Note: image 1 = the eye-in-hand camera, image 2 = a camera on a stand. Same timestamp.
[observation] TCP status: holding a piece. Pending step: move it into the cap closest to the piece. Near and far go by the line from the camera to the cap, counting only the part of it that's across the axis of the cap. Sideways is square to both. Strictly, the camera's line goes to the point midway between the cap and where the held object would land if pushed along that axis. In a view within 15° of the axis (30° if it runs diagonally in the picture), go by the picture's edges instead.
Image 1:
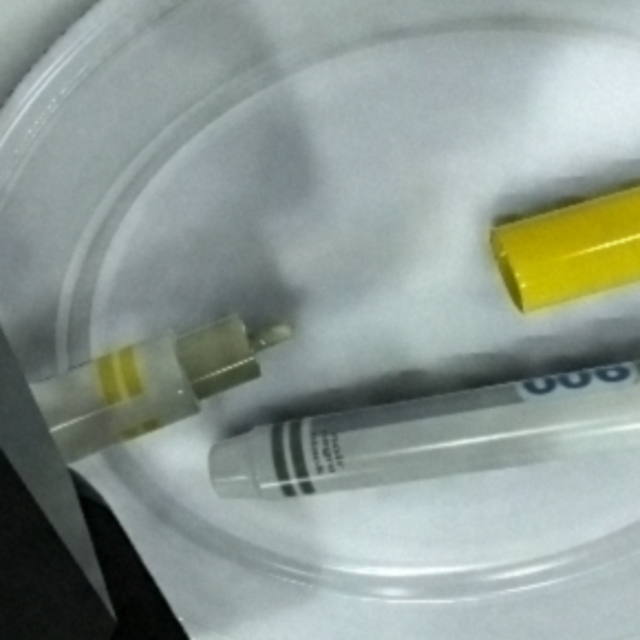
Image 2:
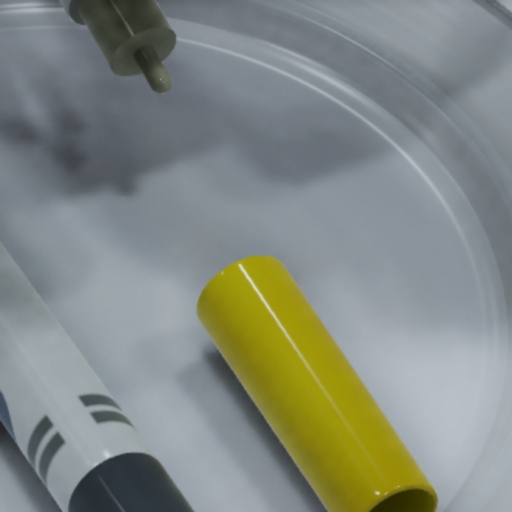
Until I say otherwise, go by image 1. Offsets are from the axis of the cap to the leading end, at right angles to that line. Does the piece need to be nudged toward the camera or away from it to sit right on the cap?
Away from it
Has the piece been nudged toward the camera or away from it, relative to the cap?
Toward it
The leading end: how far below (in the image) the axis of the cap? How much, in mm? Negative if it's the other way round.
-1
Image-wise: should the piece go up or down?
Down
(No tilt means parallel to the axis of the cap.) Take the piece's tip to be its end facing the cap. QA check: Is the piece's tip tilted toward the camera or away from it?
The tip is tilted 7° away from the camera.
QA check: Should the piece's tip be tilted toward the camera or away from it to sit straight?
The tip should be tilted 7° toward the camera.
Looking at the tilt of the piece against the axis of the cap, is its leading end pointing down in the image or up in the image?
up
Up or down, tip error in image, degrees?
Up 5°
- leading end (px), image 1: (294, 326)
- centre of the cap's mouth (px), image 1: (506, 270)
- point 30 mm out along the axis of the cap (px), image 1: (330, 320)
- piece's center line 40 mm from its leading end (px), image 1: (71, 414)
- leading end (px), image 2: (165, 91)
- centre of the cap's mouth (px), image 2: (241, 292)
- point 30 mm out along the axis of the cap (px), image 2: (147, 153)
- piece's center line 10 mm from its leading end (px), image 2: (137, 40)
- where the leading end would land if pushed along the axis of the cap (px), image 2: (277, 253)
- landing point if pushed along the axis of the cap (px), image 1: (512, 264)
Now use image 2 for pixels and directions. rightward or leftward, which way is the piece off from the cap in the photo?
rightward
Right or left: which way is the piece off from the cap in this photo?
It's off to the right.
